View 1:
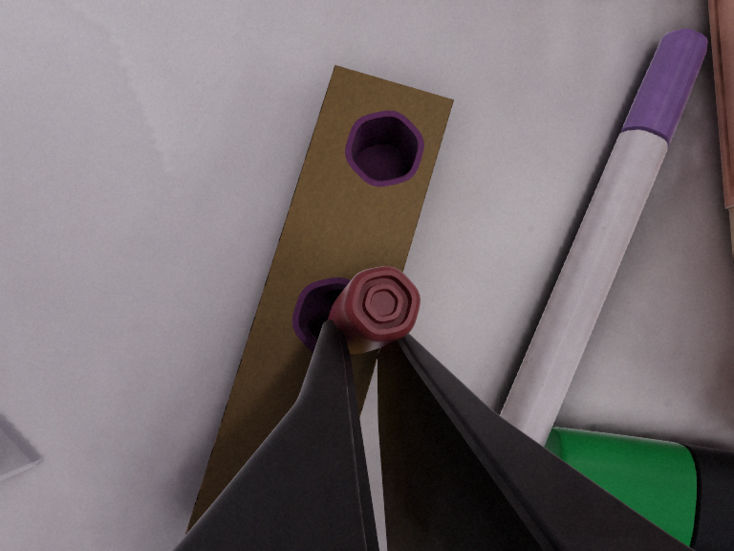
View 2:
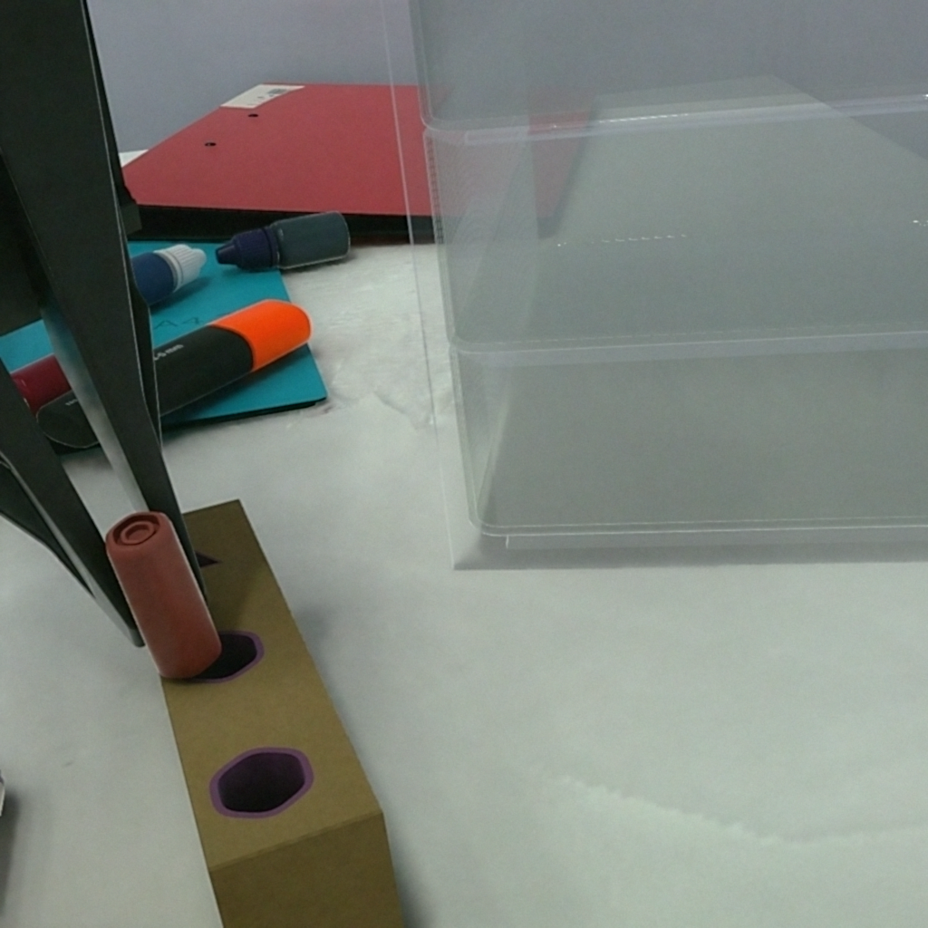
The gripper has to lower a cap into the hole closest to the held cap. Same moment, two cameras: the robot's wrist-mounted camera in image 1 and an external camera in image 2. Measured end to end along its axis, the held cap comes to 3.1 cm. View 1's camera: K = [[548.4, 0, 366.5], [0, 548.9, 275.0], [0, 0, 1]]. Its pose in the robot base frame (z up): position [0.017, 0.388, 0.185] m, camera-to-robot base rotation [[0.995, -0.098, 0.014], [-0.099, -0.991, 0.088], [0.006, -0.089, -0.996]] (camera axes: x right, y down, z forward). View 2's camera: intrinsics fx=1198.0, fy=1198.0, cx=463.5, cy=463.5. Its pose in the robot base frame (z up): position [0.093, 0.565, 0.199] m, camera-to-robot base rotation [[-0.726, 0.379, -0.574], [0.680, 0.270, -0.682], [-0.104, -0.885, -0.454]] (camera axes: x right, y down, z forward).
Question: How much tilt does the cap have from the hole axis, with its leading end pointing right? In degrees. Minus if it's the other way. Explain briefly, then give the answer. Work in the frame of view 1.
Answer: Leading end at (357, 323)
30 mm back along its center line: (384, 302)
If it were straight, that would be at (355, 322)
The difference has a component of 29.0 px right
At about 6.62 px/mm, that's 29.0 / 6.62 = 4.4 mm
Its rear end leans asin(4.4 / 30) = 8° that way, so its leading end points left
Answer: -8

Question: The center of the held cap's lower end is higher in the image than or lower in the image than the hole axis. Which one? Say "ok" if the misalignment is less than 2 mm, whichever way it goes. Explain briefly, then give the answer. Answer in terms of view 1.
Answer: Leading end at (357, 323), hole at (333, 317)
Gap along the axis ≈ 2.4 mm
Pushed straight in, it lands at (357, 323)
Its miss has a component of 6.1 px down in the image
Scale that way ≈ 4.8 px/mm
Offset = 6.1 / 4.8 = 1.3 mm
Answer: ok

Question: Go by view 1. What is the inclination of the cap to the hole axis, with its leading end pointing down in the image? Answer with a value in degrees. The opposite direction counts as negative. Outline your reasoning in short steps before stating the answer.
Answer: Leading end at (357, 323)
30 mm back along its center line: (384, 302)
If it were straight, that would be at (355, 322)
The difference has a component of 20.6 px up in the image
At about 6.64 px/mm, that's 20.6 / 6.64 = 3.1 mm
Its rear end leans asin(3.1 / 30) = 6° that way, so its leading end points down in the image
Answer: 6
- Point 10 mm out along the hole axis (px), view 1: (330, 316)
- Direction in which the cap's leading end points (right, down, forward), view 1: [-0.15, 0.19, 0.97]
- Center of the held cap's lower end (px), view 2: (188, 654)
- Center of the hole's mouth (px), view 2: (219, 656)
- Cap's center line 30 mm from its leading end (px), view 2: (137, 532)
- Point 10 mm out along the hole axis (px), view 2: (208, 611)
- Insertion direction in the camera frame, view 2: [0.10, 0.89, 0.45]
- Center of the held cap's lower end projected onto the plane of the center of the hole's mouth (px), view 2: (191, 665)

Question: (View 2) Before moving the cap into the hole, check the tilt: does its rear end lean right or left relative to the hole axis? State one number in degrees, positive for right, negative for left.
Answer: -6

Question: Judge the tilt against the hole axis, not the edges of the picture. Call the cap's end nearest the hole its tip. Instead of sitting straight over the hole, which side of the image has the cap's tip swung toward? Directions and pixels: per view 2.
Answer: Right
